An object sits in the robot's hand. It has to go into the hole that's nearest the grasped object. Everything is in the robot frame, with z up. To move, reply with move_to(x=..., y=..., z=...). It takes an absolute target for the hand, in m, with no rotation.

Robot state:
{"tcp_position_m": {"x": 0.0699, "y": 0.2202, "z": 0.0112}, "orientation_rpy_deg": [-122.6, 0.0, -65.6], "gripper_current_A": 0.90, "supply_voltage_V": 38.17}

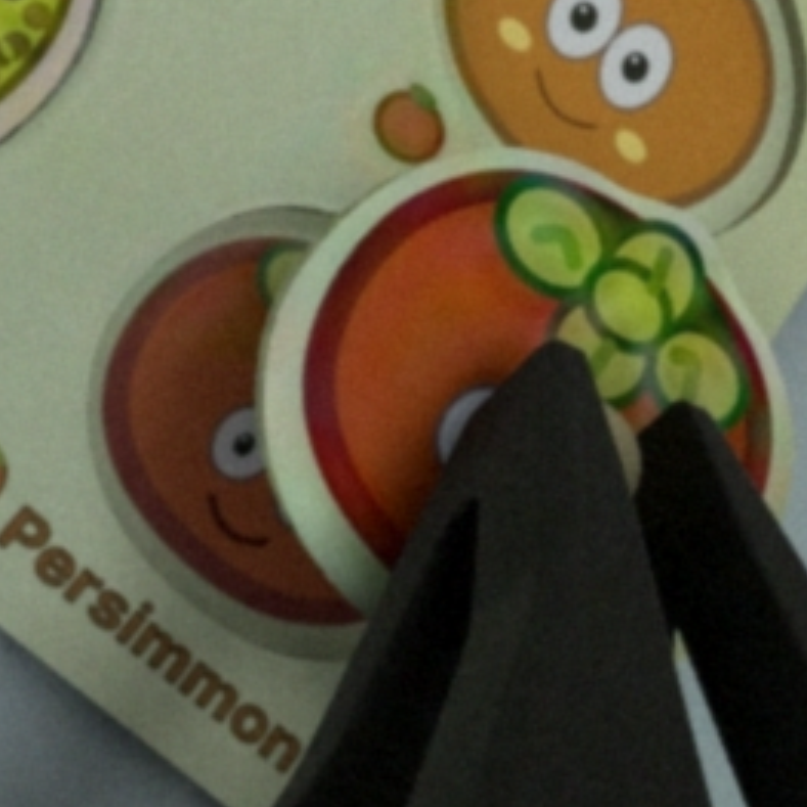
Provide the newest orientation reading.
[-122.6, 0.0, -65.6]
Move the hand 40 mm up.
move_to(x=0.0699, y=0.2202, z=0.0512)
